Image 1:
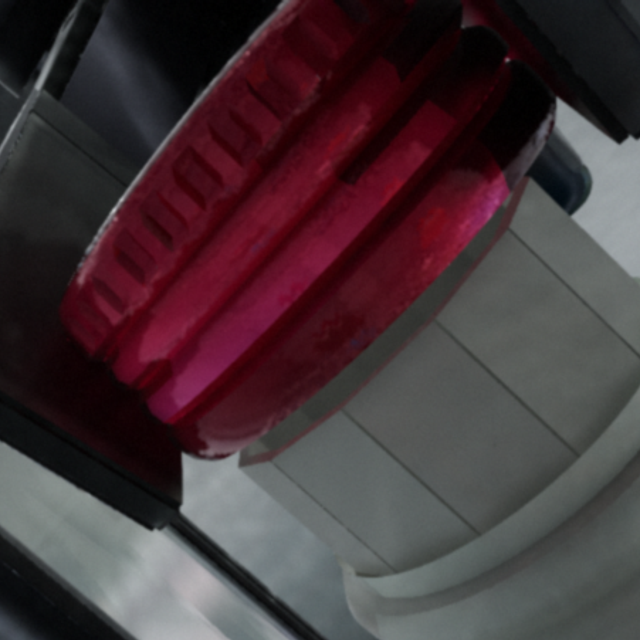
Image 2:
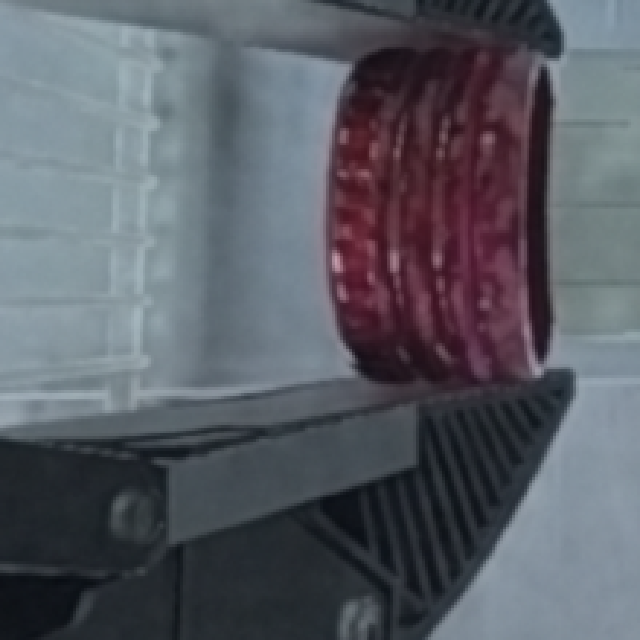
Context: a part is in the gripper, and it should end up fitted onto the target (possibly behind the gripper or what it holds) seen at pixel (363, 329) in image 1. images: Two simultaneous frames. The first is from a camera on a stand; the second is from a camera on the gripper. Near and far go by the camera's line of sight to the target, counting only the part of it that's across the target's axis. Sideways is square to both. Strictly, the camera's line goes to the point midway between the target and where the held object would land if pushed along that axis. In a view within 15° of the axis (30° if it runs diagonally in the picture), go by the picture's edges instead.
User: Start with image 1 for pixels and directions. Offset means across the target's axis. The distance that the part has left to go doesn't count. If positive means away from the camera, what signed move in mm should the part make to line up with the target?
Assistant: +4 mm
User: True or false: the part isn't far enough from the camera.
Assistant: True
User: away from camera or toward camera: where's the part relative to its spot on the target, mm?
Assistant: toward camera, 4 mm
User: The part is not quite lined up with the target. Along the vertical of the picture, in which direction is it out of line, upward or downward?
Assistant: Upward
